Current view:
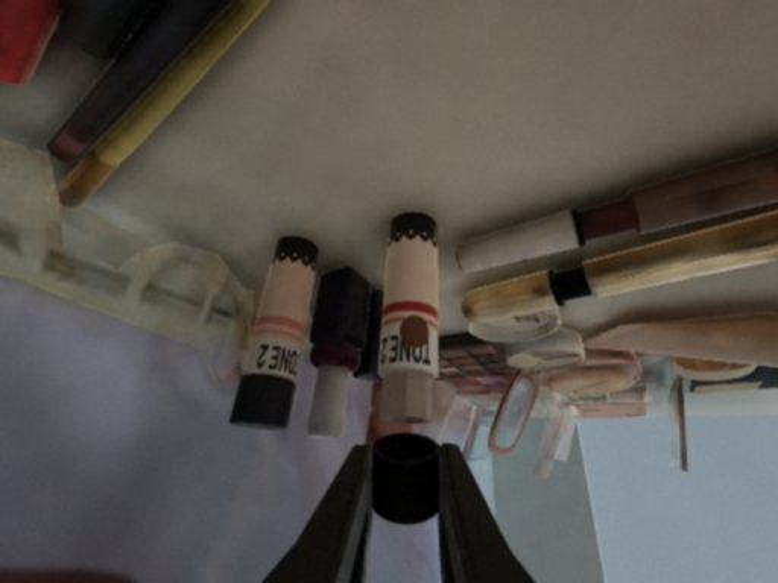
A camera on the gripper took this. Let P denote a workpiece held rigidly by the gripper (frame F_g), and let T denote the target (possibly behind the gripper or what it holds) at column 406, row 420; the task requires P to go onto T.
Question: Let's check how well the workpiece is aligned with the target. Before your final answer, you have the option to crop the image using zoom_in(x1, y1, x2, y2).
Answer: zoom_in(320, 400, 480, 560)
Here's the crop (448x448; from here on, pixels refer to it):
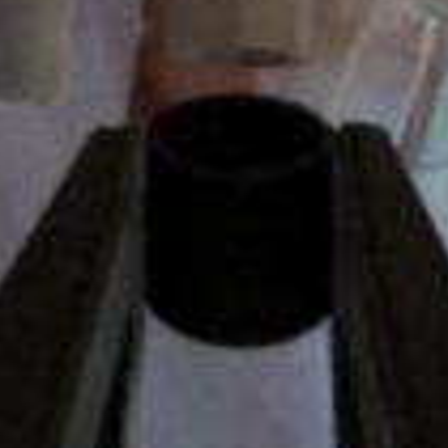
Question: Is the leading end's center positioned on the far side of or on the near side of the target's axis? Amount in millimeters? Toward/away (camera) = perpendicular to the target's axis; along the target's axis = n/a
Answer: Unclear from this view: probably between 13 mm to the near side and 1 mm to the far side. I'd look again from closer, or from another side.
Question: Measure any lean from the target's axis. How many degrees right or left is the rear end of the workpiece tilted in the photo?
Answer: 2° right.
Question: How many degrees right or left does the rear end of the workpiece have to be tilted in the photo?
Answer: 2° left.
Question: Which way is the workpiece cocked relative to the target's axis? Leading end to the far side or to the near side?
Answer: Near side
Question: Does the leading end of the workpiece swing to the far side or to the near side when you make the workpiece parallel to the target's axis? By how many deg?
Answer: 28 degrees to the far side
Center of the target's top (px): (240,57)
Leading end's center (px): (238,130)
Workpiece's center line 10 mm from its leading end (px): (238,229)
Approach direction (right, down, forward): [0.06, -0.88, 0.46]
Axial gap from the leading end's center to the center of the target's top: 7 mm
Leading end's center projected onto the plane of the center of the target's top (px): (241,54)
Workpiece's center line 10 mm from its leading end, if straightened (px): (234,243)
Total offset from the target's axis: 2 mm
